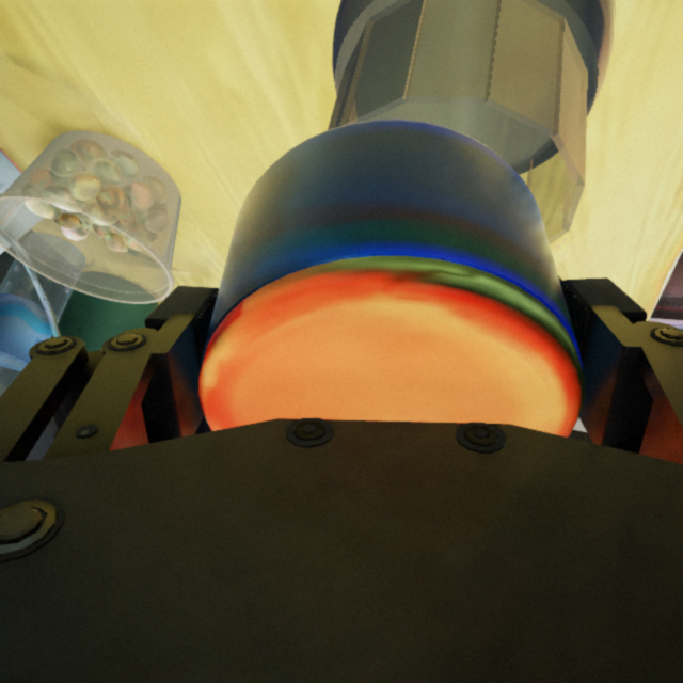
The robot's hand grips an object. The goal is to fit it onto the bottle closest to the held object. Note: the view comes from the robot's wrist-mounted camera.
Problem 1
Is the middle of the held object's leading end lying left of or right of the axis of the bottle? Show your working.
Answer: Leading end at [385, 263], bottle at [443, 201]
Gap along the axis ≈ 17.4 mm
Pushed straight on, it lands at [398, 198]
Its miss has a component of 44.7 px left
Scale that way ≈ 4.56 px/mm
Offset = 44.7 / 4.56 = 9.8 mm
So: Left

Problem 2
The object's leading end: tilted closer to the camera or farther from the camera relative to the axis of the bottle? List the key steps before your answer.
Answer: If it were straight, the object would be seen about 57° from end-on
It's seen about 39° from end-on
Its back end leans 57 - 39 = 18° closer to the camera, so its leading end points farther from the camera
So: Farther

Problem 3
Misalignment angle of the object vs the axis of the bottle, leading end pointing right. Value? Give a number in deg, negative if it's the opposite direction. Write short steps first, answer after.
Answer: Leading end at [385, 263]
30 mm back along its center line: [386, 373]
If it were straight, that would be at [359, 397]
The difference has a component of 23.8 px right
At about 5.56 px/mm, that's 23.8 / 5.56 = 4.3 mm
Its back end leans asin(4.3 / 30) = 8° that way, so its leading end points left
So: -8
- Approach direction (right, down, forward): [0.20, -0.89, 0.41]
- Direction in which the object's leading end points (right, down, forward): [0.05, -0.73, 0.68]
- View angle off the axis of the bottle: 50°
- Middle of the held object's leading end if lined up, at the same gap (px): [432, 268]
